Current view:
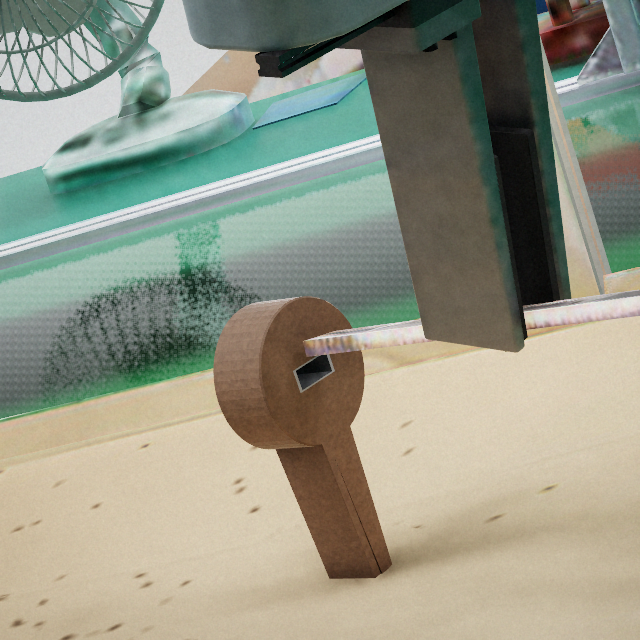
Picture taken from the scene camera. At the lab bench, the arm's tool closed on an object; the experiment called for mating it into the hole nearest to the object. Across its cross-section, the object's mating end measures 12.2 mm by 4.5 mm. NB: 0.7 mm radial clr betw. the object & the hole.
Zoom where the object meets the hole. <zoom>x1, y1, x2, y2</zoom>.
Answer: <zoom>240, 280, 420, 460</zoom>
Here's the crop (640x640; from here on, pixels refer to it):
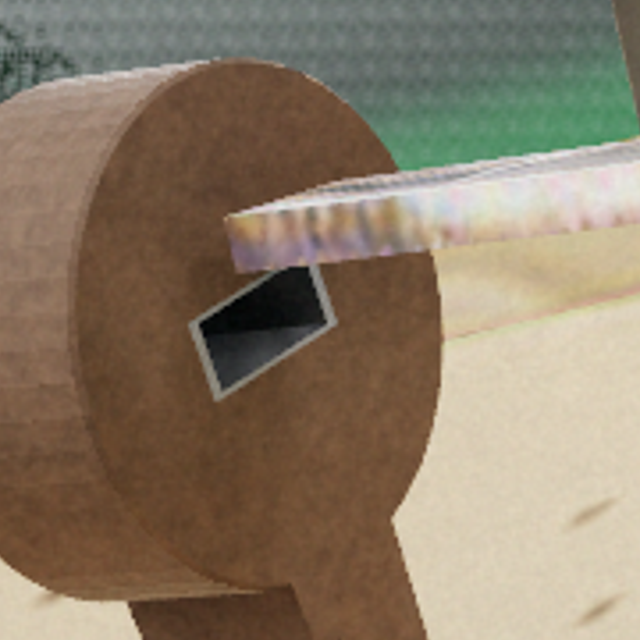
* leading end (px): (280, 228)
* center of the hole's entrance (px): (263, 323)
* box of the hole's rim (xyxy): [197, 255, 328, 392]
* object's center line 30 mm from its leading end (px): (556, 192)
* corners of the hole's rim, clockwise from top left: (197, 323), (304, 255), (328, 323), (222, 392)
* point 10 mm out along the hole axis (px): (354, 314)
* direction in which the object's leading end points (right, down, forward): [-0.71, 0.10, 0.70]
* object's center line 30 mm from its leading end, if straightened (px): (560, 197)
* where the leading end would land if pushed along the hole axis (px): (247, 231)
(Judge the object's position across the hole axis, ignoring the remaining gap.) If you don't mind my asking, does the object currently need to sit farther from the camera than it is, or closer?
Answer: farther
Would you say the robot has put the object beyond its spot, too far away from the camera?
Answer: No
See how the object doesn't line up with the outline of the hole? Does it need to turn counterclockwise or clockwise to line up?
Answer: counterclockwise
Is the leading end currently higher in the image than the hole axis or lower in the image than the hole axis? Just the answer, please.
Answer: higher
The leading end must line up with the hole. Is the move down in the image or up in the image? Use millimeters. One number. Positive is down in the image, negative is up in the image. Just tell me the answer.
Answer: 7
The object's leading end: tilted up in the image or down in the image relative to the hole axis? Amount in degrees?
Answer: down, 1°
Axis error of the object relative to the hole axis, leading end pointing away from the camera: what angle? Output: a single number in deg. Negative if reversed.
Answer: 1
